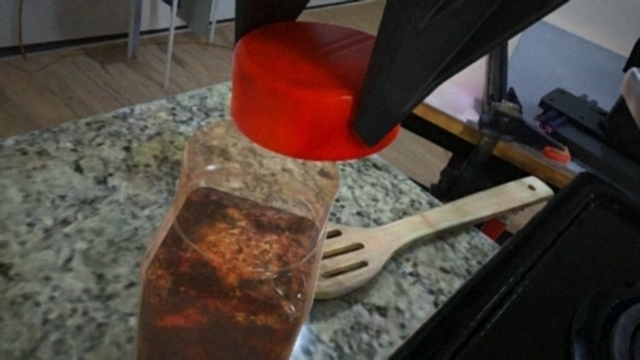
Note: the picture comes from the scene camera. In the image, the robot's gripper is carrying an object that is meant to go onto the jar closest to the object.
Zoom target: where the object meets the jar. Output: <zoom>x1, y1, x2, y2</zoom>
<zoom>110, 0, 450, 340</zoom>
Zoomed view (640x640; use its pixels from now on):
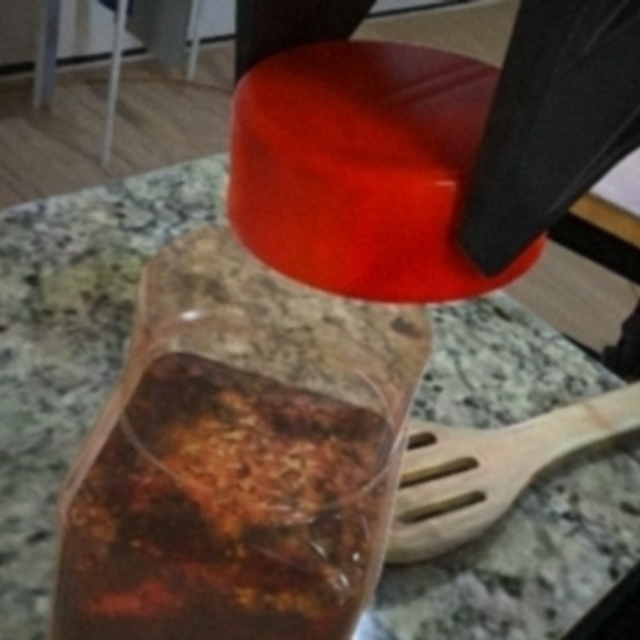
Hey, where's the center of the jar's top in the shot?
[290, 305]
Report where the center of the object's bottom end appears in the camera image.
[387, 214]
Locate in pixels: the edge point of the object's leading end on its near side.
[365, 302]
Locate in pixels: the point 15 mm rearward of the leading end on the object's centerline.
[396, 138]
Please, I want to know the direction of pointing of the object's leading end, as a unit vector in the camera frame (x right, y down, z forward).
[-0.11, 0.80, 0.59]
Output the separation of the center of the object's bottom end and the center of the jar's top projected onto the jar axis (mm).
11.3 mm
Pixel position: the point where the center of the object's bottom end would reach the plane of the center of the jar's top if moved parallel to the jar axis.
[371, 264]
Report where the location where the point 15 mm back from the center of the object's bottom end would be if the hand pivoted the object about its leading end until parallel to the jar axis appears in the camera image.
[410, 141]
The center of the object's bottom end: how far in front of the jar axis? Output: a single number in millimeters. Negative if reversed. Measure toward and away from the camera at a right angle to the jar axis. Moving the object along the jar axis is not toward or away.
-19.5
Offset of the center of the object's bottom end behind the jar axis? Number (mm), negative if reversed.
19.5
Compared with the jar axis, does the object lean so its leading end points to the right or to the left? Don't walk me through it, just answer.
Right
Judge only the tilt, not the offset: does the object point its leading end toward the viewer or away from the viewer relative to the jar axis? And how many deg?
Toward, 1°
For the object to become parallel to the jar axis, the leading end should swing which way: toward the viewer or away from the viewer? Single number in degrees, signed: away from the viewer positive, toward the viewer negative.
1
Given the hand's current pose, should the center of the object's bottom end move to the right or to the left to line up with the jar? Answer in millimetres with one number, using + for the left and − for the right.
11.6
